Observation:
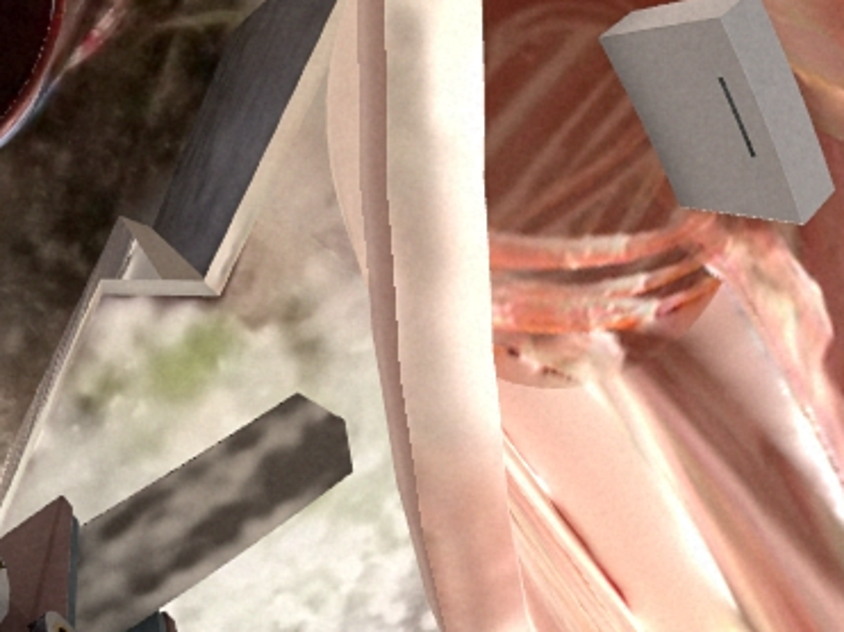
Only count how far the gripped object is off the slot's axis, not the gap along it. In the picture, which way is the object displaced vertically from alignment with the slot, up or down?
Up

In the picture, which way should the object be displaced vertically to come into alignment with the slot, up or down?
Down

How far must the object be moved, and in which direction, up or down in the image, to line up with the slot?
5.8 mm down

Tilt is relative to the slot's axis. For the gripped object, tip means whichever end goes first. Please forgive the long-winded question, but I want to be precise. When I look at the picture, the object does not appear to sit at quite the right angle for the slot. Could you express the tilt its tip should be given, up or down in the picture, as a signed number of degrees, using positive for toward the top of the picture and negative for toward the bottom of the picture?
+2°

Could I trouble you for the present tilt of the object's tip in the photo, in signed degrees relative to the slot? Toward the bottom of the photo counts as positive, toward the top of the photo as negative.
+2°

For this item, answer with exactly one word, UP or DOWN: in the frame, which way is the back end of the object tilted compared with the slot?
UP

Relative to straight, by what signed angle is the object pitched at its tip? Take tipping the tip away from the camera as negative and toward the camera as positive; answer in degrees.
+4°

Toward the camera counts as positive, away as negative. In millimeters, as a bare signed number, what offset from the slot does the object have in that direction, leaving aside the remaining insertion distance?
2.0

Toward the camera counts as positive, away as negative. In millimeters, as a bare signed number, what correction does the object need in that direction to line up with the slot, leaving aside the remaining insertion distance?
-2.0

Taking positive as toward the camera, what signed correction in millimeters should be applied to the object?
-2.0 mm
